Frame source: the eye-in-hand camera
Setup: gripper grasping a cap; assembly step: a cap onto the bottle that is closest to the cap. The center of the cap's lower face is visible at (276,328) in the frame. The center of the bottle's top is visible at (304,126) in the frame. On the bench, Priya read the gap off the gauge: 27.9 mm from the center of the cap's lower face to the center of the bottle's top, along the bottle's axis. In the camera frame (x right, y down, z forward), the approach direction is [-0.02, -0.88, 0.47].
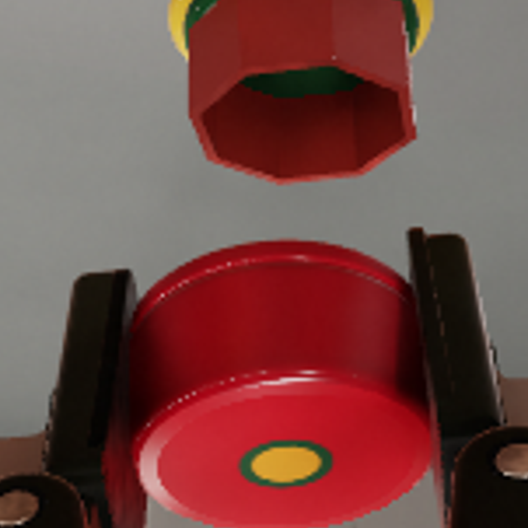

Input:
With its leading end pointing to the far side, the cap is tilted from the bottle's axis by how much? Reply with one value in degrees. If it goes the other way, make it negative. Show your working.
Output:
Leading end at (276,328)
10 mm back along its center line: (281,397)
If it were straight, that would be at (277,405)
The difference has a component of 6.0 px to the near side
At about 3.11 px/mm, that's 6.0 / 3.11 = 1.9 mm
Its back end leans asin(1.9 / 10) = 11° that way, so its leading end points to the far side
Final answer: 11
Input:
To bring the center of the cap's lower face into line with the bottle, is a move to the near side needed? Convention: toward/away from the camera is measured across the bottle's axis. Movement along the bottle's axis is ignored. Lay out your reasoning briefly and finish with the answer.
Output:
Leading end at (276,328), bottle at (304,126)
Gap along the axis ≈ 27.9 mm
Pushed straight on, it lands at (271,134)
Its miss has a component of 7.4 px to the far side
Scale that way ≈ 4.14 px/mm
Offset = 7.4 / 4.14 = 1.8 mm
Final answer: yes
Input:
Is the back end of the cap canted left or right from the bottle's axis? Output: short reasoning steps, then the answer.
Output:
Leading end at (276,328)
10 mm back along its center line: (281,397)
If it were straight, that would be at (277,405)
The difference has a component of 3.8 px right
At about 8.51 px/mm, that's 3.8 / 8.51 = 0.4 mm
Its back end leans asin(0.4 / 10) = 2° that way, so its leading end points left
Final answer: right
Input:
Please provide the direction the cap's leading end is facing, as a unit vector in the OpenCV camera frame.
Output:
[-0.06, -0.77, 0.64]
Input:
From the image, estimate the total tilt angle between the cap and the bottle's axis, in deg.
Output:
12°
